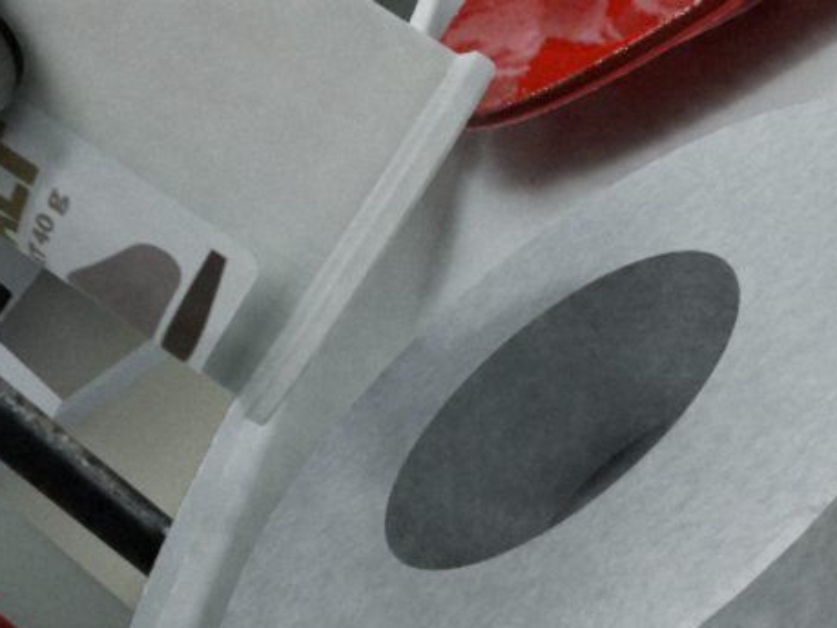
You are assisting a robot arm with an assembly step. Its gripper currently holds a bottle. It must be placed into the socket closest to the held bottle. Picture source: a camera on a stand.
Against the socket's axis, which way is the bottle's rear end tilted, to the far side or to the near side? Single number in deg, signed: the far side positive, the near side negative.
+12
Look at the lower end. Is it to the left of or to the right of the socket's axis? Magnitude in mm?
left, 3.4 mm
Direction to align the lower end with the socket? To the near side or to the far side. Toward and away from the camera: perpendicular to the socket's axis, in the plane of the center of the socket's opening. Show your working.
Lower end at [378, 248], socket at [552, 402]
Gap along the axis ≈ 22.1 mm
Pushed straight in, it lands at [506, 395]
Its miss has a component of 36.3 px to the far side
Scale that way ≈ 3.52 px/mm
Offset = 36.3 / 3.52 = 10.3 mm
=> near side
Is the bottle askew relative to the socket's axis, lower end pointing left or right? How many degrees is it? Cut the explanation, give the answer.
right, 15 deg
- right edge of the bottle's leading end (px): [496, 66]
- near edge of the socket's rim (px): [621, 477]
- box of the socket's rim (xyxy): [384, 250, 739, 569]
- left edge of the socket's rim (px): [388, 546]
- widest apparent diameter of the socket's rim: 444 px
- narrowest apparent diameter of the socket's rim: 177 px
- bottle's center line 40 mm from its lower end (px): [36, 18]
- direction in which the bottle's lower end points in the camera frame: [0.82, 0.52, 0.24]
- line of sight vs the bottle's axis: 88 deg
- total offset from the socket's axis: 10.9 mm
